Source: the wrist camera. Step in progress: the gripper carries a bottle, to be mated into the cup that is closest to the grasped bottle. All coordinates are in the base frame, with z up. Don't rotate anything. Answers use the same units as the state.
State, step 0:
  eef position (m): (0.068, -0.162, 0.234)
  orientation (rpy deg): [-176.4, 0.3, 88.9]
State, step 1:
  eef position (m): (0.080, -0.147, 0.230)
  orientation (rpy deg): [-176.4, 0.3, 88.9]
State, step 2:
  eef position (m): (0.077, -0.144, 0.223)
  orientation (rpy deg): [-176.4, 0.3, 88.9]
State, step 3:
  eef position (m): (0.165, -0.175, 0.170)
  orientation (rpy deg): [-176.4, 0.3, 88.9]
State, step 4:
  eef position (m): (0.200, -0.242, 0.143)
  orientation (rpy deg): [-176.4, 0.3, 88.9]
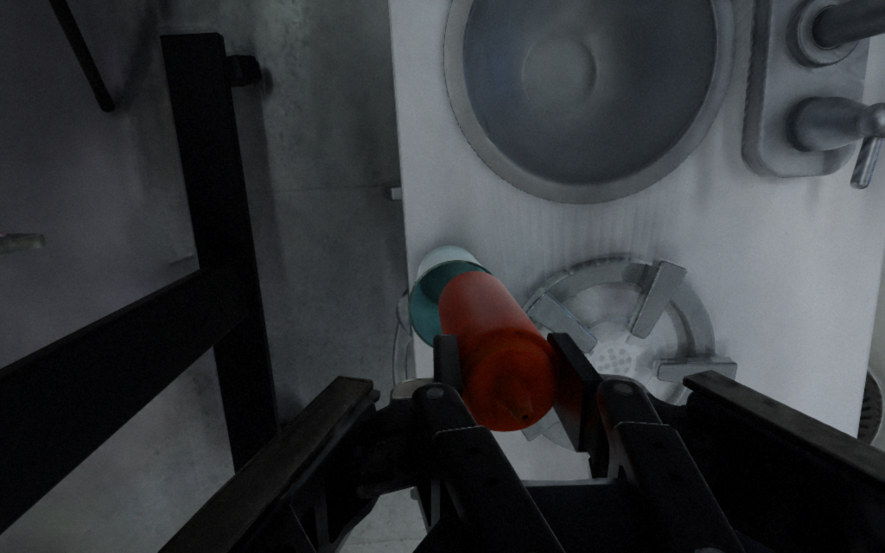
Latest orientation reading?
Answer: [-176.4, 0.3, 88.9]

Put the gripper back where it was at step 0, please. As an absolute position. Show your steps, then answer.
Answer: Now at (0.200, -0.242, 0.143)
Move by (-0.132, 0.080, 0.091)
x: 0.200 - 0.132 = 0.068
y: -0.242 + 0.080 = -0.162
z: 0.143 + 0.091 = 0.234
So: (0.068, -0.162, 0.234)

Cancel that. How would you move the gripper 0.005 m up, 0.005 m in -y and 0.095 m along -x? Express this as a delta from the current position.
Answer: (-0.095, -0.005, 0.005)
